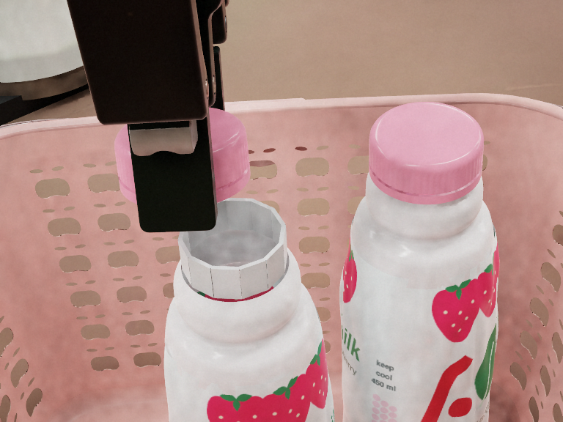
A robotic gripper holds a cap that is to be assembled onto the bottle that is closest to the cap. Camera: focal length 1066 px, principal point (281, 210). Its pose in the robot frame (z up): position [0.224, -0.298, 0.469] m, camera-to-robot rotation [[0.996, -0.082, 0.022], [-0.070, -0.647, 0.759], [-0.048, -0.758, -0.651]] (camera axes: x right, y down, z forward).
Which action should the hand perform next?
Tilt the cap's back end 12° towards the camera, pivoting on its lower end. Move the cap 12.4 mm right and 3.9 mm towards the camera. Then push it straight on.
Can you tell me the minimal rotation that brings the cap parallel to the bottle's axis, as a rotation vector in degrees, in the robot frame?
[12, 0, 0]
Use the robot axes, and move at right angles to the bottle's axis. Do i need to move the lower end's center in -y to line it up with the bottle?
yes
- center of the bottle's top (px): (231, 232)
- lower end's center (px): (185, 178)
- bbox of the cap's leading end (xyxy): [120, 149, 250, 210]
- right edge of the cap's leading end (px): (250, 171)
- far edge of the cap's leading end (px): (182, 150)
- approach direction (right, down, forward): [0.05, 0.76, 0.65]
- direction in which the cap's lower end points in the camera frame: [0.06, 0.87, 0.48]
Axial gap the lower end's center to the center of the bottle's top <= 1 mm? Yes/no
no
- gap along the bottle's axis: 20.7 mm
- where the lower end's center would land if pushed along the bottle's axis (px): (192, 228)
